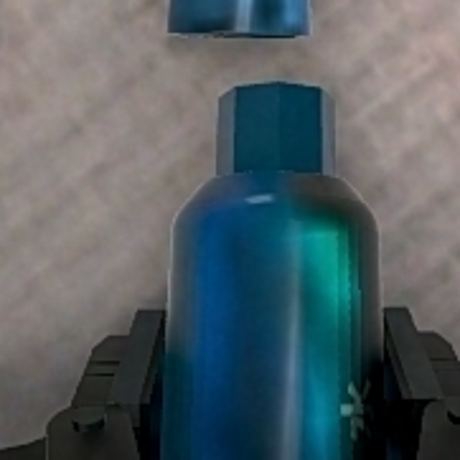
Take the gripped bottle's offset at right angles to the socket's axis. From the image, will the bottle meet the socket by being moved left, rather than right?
Yes
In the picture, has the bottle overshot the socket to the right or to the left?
It has overshot to the right.
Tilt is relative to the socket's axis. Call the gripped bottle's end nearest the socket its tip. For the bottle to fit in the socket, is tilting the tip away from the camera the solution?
No
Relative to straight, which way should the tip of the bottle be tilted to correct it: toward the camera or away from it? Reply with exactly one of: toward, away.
toward
